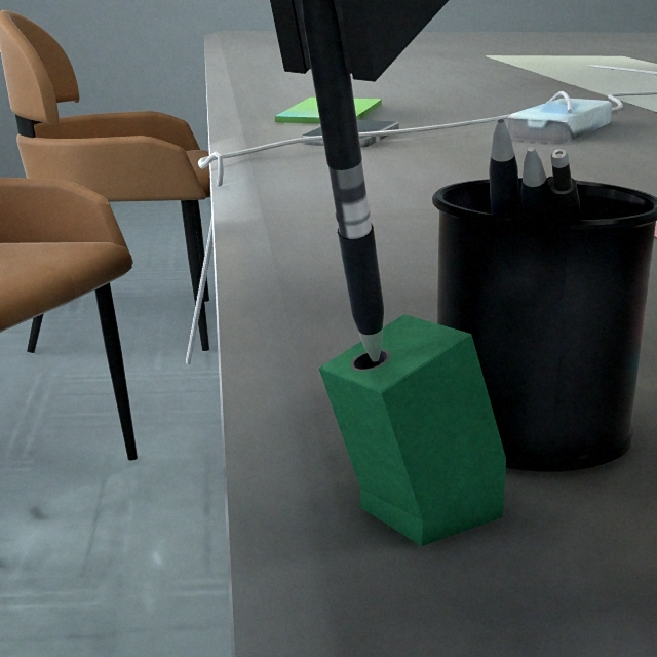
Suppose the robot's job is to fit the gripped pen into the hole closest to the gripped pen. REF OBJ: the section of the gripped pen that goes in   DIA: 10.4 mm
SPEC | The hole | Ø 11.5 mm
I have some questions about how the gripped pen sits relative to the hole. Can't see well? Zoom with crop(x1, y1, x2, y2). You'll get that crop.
crop(310, 250, 460, 400)
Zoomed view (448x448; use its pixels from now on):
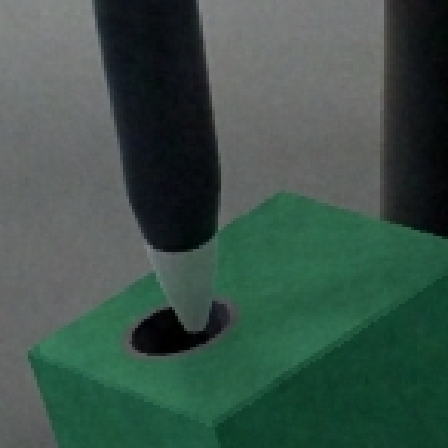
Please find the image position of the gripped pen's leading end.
(195, 325)
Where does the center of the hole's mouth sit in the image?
(180, 327)
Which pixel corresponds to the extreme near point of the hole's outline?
(187, 350)
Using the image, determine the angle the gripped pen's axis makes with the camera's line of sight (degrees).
49
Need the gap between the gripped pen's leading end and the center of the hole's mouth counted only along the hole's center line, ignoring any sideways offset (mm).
2.0
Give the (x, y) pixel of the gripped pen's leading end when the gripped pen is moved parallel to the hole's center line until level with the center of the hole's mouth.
(200, 340)
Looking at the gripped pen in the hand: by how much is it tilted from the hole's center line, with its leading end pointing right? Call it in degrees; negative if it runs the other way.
-7
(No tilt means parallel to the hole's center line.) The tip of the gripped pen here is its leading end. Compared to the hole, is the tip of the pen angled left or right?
Left.
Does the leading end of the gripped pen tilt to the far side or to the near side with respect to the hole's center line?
far side
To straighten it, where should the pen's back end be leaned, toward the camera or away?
It should be leaned away from the camera.
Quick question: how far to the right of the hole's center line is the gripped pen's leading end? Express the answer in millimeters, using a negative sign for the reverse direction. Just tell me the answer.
1.6
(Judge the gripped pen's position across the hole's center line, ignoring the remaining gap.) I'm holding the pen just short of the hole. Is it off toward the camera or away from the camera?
It's off toward the camera.
